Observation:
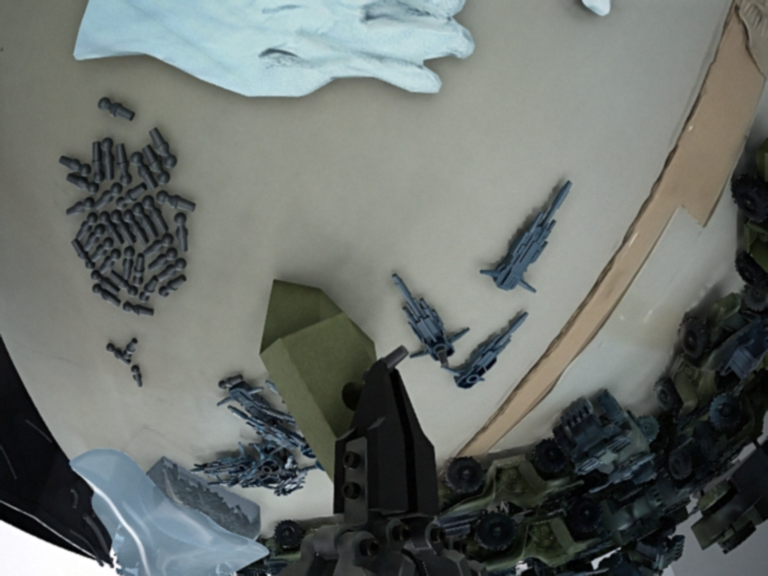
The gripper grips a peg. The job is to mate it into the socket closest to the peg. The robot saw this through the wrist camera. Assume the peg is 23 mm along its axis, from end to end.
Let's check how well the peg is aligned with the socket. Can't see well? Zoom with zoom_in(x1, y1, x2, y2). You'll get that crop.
zoom_in(310, 320, 410, 420)
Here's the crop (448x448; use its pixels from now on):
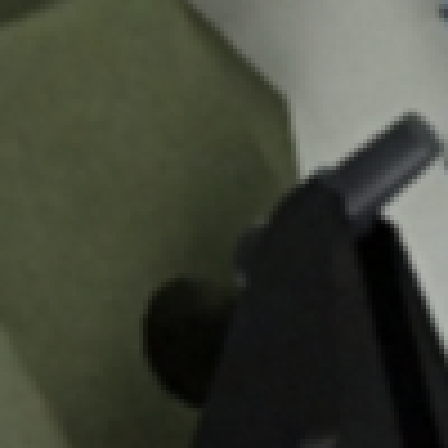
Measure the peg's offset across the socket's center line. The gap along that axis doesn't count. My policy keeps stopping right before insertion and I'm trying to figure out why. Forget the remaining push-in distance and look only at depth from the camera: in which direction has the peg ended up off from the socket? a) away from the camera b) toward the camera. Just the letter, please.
a
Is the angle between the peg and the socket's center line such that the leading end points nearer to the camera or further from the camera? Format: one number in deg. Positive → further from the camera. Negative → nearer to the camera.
-21
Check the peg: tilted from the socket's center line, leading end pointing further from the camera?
No
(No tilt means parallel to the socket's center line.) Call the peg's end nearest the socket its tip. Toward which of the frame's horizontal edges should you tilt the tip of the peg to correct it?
Toward the top edge
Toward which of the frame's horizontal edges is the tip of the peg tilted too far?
Toward the bottom edge
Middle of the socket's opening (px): (201, 342)
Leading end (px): (242, 281)
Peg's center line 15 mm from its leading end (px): (359, 188)
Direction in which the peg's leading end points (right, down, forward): [-0.71, 0.65, 0.27]
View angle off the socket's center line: 37 degrees
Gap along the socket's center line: 7 mm
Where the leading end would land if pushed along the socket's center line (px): (197, 300)
